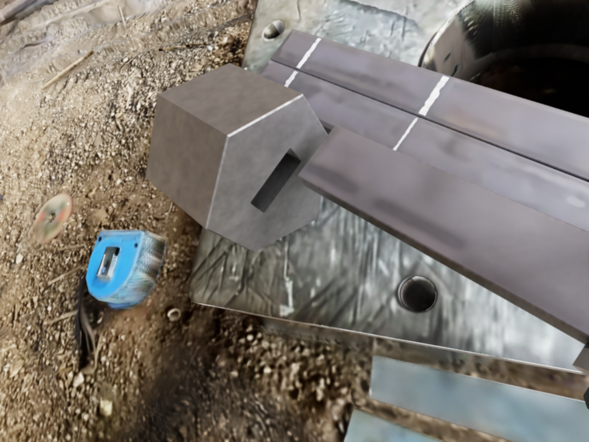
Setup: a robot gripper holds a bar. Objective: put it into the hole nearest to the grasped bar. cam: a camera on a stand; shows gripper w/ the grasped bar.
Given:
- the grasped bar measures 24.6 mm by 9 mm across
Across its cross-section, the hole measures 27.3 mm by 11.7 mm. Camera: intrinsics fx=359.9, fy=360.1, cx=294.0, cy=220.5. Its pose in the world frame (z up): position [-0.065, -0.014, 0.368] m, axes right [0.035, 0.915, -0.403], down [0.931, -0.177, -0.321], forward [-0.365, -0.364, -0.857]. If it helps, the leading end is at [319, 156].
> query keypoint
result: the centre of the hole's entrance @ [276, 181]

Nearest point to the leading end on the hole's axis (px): [297, 194]
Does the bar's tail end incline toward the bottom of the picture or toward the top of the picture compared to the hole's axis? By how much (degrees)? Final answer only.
Up, 1 degree
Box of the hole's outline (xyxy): [250, 147, 301, 213]
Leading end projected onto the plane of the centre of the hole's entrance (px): [298, 144]
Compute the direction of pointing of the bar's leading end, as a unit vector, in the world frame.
[-0.65, -0.76, -0.01]
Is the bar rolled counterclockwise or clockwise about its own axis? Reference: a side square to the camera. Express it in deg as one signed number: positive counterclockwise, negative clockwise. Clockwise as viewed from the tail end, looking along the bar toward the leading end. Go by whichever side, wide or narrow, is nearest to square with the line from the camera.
-20
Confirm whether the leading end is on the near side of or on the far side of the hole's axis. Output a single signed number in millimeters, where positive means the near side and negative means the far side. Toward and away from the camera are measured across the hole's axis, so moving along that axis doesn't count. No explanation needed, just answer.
0
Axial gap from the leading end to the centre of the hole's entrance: 12 mm
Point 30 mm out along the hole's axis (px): [332, 216]
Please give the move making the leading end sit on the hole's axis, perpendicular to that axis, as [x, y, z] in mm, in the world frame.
[12.6, -11.2, -2.8]
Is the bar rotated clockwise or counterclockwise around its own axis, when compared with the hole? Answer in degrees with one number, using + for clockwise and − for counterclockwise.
4
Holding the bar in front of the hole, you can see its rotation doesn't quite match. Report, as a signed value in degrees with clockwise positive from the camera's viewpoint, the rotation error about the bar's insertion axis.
+4 degrees
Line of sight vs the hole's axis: 53 degrees
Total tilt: 1 degree
